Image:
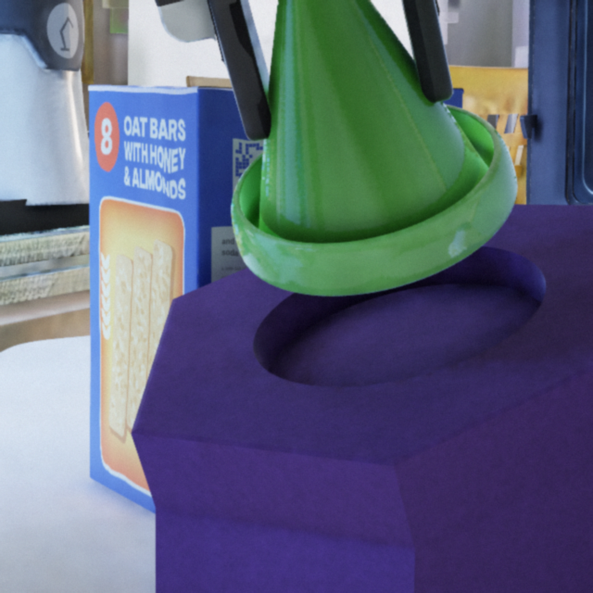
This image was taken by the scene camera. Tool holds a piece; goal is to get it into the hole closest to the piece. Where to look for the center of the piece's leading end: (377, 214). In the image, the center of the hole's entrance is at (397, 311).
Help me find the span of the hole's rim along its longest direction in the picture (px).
300
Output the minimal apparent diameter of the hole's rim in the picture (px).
125
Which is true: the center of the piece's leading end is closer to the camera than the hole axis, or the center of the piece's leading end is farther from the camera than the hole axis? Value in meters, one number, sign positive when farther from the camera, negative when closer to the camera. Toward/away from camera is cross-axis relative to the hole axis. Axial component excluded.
-0.0010
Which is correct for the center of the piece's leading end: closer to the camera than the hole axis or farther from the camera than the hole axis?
closer
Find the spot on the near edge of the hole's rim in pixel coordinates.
(413, 377)
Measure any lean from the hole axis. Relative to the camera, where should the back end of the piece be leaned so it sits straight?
Away from the camera
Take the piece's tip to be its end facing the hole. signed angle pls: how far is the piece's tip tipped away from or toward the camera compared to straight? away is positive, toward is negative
+9.4°
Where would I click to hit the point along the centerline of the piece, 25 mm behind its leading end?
(354, 127)
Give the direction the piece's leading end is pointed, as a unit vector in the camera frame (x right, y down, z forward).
[0.25, 0.80, 0.54]
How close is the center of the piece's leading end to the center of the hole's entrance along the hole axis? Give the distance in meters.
0.0273 m
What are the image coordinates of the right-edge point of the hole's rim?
(543, 275)
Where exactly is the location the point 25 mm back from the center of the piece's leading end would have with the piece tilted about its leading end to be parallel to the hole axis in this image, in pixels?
(354, 120)
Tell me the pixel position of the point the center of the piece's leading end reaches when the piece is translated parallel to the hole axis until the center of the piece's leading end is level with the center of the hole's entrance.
(401, 312)
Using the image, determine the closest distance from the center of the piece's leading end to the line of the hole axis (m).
0.0014
